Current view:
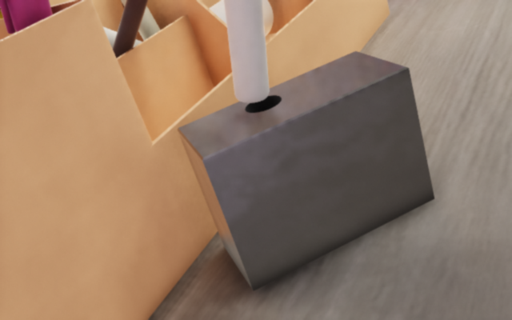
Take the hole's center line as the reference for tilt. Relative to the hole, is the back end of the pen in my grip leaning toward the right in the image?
Yes

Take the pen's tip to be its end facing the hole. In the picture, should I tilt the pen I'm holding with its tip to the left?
No

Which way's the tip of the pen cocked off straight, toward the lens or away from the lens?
Away

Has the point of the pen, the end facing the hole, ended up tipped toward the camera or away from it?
Away from it

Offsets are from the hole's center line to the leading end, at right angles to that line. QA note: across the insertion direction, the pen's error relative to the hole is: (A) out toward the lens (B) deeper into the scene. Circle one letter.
A

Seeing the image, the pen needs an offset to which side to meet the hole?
The right

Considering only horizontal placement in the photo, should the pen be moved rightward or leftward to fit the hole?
It should be moved rightward.
